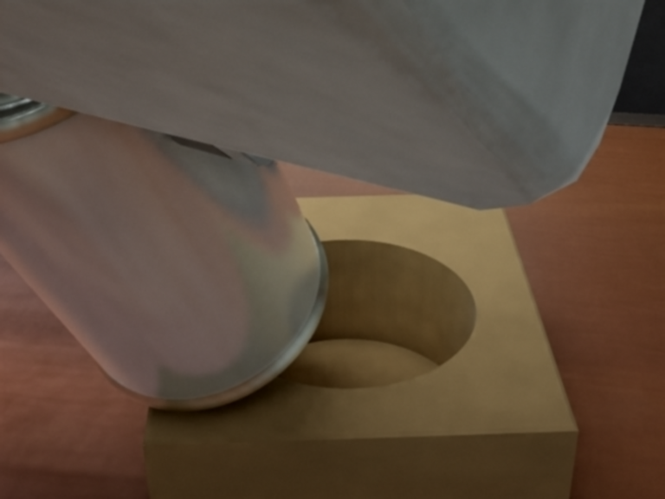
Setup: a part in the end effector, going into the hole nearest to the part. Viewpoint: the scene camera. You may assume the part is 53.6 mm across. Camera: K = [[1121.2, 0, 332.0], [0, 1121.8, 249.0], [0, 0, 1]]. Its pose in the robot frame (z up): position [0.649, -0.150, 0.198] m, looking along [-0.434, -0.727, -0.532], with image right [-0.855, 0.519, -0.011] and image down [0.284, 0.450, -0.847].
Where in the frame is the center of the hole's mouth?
[347, 306]

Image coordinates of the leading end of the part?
[207, 297]

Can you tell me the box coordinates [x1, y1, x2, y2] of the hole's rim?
[219, 239, 475, 388]

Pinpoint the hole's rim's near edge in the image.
[358, 388]

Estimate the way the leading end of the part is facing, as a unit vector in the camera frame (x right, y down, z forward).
[0.25, 0.55, 0.80]

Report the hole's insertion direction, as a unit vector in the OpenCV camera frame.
[0.01, 0.85, 0.53]

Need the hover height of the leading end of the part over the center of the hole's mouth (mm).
12.2 mm

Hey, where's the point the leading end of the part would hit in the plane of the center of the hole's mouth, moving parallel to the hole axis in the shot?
[211, 343]

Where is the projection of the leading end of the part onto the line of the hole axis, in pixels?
[347, 262]

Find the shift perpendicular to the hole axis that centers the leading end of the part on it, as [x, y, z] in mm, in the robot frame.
[-32.4, 4.1, 0.0]

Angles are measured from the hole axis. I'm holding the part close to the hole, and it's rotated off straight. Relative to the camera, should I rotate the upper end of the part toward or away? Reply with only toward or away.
away

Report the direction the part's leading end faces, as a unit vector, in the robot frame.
[-0.40, -0.21, -0.89]

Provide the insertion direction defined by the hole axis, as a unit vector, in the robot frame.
[0.00, 0.00, -1.00]

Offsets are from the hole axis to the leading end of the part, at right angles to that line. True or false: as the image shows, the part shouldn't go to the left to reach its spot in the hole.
True

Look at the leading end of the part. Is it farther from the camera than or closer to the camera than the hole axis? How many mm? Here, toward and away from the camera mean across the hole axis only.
closer, 11.3 mm

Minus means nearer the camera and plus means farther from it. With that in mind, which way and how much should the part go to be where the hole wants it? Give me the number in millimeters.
+11.3 mm

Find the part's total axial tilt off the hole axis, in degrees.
27 degrees
